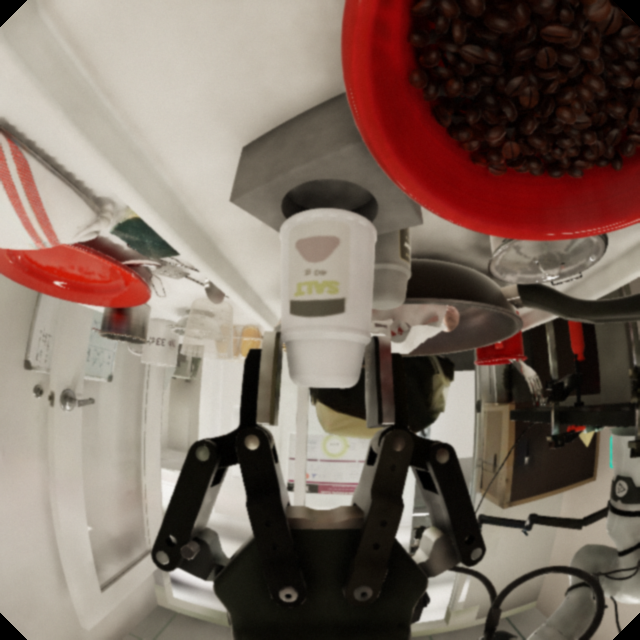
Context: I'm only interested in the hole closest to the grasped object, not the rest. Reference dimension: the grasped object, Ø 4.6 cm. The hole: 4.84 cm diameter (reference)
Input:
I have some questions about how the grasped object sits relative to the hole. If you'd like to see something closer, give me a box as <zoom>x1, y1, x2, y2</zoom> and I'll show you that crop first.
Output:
<zoom>170, 110, 520, 460</zoom>
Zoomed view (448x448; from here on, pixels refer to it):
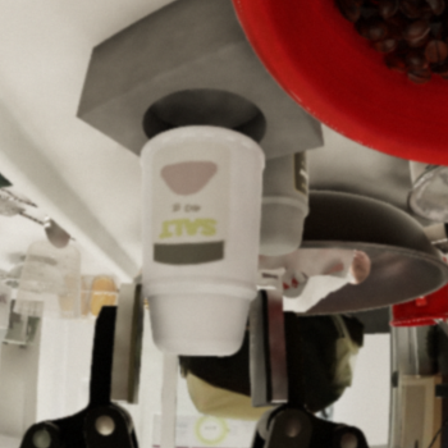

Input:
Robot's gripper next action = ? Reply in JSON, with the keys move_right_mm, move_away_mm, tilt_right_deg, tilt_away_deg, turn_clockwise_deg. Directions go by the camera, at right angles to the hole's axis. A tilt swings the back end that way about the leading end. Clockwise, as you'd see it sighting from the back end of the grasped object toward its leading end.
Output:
{"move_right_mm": 0.4, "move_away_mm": 0.3, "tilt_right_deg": 0, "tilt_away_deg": -1, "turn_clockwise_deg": 0}
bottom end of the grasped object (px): (202, 159)
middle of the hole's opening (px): (204, 128)
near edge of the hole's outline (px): (205, 88)
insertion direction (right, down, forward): [0.04, -0.97, 0.25]
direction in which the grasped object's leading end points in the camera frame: [0.03, -0.97, 0.23]
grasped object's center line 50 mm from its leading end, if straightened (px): (198, 292)
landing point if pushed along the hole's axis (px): (203, 128)
